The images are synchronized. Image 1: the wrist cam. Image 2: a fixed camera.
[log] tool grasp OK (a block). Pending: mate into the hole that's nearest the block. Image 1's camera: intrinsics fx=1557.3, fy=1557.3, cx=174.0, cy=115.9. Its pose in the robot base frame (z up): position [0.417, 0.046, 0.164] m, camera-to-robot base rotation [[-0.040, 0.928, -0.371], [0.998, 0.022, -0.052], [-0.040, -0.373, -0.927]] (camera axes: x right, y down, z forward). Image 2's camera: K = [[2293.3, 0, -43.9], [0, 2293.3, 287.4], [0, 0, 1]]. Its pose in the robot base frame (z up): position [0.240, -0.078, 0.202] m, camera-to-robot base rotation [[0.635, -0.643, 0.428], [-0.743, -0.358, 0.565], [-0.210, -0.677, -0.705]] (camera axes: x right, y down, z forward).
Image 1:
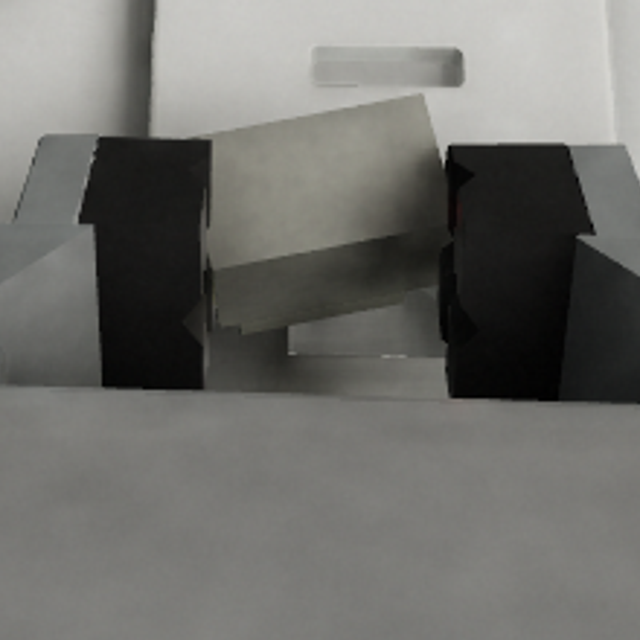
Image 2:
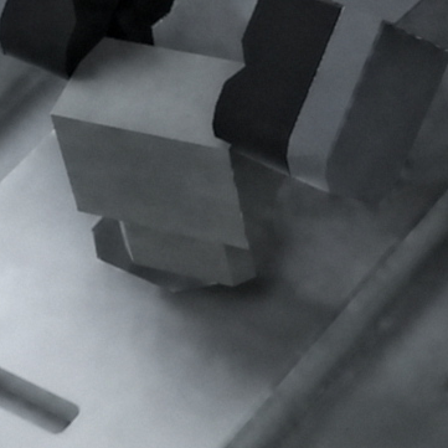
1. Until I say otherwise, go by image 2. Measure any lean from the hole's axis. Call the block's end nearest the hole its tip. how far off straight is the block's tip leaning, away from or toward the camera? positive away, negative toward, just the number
+3°
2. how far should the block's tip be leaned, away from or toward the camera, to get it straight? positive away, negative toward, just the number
-3°
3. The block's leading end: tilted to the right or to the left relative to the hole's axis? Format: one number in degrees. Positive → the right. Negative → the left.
1
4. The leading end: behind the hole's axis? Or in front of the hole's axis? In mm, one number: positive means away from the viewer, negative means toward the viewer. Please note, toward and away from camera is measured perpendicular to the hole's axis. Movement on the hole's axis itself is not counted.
-5.9
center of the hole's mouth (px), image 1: [381, 306]
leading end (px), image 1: [313, 281]
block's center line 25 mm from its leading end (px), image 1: [319, 185]
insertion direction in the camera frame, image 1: [0.04, 0.37, 0.93]
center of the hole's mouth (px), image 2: [160, 247]
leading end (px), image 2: [196, 249]
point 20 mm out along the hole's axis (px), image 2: [134, 124]
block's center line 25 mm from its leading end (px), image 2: [161, 99]
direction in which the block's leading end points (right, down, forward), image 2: [0.23, 0.63, 0.74]
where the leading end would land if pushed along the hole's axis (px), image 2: [201, 274]
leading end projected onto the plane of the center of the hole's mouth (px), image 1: [311, 292]
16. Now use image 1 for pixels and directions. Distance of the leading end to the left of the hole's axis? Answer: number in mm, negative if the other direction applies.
7.2
